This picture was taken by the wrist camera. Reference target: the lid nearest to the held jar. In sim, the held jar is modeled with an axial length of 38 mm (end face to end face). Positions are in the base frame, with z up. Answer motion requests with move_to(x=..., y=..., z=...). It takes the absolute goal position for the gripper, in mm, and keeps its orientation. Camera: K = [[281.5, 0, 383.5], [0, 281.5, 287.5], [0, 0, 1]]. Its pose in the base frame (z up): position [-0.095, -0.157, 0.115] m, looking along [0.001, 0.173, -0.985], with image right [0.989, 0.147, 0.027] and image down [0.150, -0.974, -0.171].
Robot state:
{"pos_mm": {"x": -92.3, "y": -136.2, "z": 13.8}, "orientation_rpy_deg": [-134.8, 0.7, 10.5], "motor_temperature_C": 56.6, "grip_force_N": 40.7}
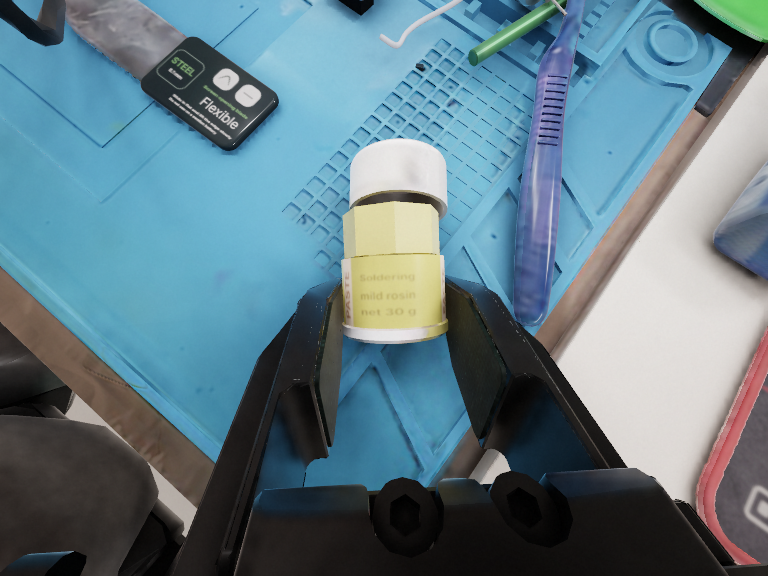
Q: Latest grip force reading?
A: 40.7 N

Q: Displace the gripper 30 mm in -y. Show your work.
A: Now at {"x": -92.3, "y": -136.2, "z": 13.8}
Move by {"x": 0.0, "y": -30.0, "z": 0.0}
x: -92.3 + 0.0 = -92.3
y: -136.2 - 30.0 = -166.2
z: 13.8 + 0.0 = 13.8
So: move_to(x=-92.3, y=-166.2, z=13.8)

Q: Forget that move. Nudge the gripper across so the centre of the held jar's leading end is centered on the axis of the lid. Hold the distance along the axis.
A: move_to(x=-89.3, y=-135.6, z=4.2)
